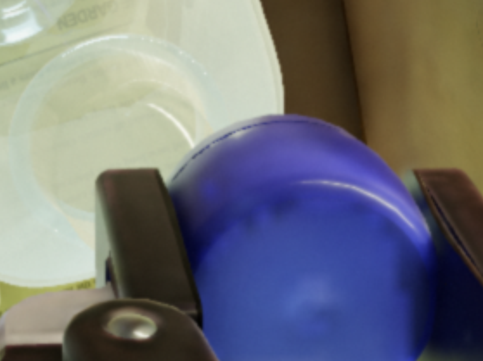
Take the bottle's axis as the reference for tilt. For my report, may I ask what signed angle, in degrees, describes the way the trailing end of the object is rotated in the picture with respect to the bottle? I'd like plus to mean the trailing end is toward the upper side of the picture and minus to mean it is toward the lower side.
-3.4°

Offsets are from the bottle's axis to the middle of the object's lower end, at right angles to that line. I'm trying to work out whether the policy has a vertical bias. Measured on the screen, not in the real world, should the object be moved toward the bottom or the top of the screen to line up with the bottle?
Bottom

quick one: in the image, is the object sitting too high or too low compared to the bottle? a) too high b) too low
a

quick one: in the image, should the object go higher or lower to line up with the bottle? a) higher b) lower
b

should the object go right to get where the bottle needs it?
no

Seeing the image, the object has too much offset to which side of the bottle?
The right

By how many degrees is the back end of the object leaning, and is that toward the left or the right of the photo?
6.2°, toward the left.

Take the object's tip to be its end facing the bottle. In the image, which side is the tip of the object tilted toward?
Right
